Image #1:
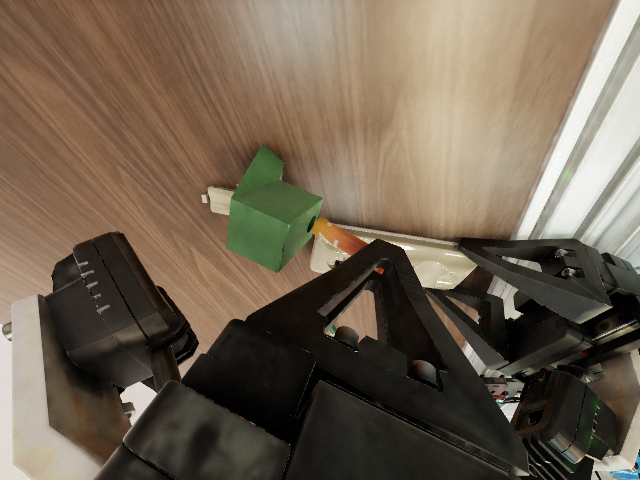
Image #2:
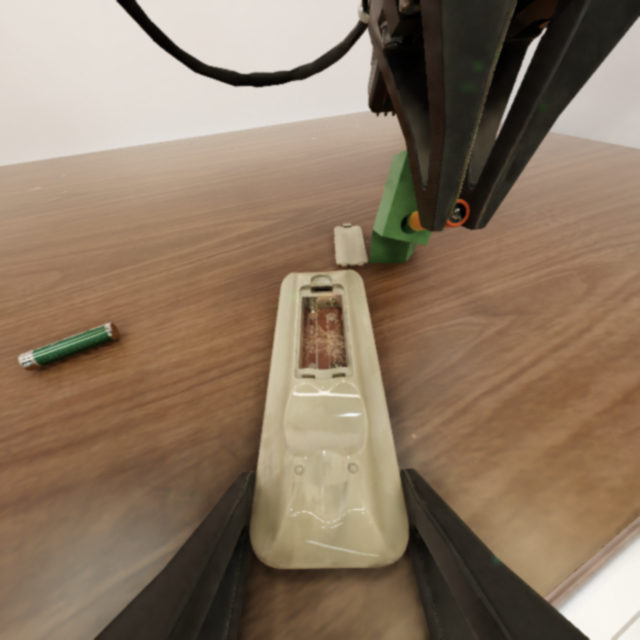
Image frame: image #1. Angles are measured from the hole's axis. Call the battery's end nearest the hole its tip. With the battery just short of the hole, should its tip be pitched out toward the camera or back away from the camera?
Out toward the camera
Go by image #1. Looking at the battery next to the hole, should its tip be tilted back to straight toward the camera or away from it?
Its tip should be tilted back toward the camera.
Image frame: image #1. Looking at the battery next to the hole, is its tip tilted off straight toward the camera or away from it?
Its tip is tilted off away from the camera.
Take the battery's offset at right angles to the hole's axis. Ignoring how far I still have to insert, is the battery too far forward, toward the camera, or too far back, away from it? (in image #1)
It's too far forward.
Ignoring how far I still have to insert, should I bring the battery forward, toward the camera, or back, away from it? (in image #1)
I should bring it back.
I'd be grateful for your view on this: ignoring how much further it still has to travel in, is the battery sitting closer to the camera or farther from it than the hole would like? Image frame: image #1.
closer
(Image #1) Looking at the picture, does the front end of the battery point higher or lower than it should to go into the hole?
higher
